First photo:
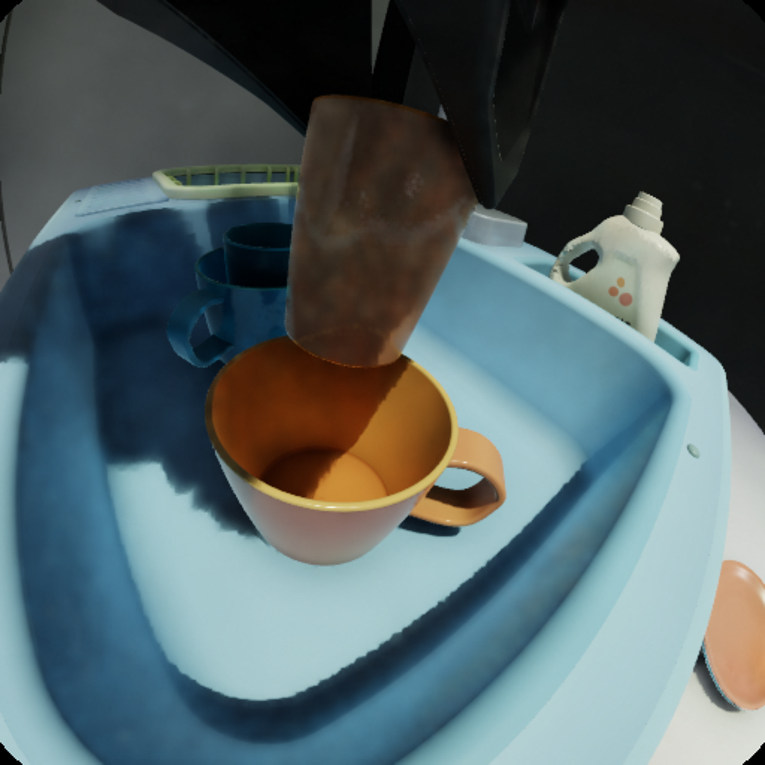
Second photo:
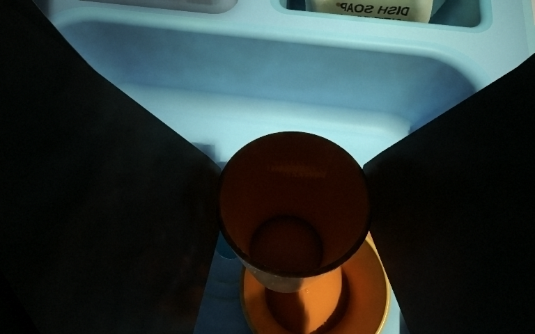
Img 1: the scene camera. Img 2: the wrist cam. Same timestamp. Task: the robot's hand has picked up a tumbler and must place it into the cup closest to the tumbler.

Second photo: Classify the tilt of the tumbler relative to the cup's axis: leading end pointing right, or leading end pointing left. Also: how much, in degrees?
Left, 1°
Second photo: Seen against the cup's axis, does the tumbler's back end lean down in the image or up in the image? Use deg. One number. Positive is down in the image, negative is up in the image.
-8
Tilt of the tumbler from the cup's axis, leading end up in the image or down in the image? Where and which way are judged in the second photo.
Down
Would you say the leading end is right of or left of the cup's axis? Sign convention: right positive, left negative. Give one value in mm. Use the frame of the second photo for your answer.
-11
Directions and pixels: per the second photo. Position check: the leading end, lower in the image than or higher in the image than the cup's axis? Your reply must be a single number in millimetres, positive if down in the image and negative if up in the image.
-12
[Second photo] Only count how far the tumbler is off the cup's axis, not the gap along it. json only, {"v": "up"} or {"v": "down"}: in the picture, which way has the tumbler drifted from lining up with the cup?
{"v": "up"}
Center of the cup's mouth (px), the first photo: (334, 398)
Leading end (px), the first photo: (343, 336)
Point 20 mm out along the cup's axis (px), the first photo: (345, 320)
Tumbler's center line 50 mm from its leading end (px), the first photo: (404, 136)
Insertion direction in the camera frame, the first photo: [-0.18, 0.78, 0.60]
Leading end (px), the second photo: (285, 252)
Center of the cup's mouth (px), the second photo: (314, 285)
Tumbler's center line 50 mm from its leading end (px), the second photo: (293, 200)
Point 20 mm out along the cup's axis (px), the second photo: (319, 281)
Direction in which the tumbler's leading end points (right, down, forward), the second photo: [0.00, 0.47, 0.88]
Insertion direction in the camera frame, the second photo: [0.03, 0.35, 0.94]
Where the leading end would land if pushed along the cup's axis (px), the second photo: (285, 254)
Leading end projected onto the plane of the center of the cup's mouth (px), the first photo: (340, 359)
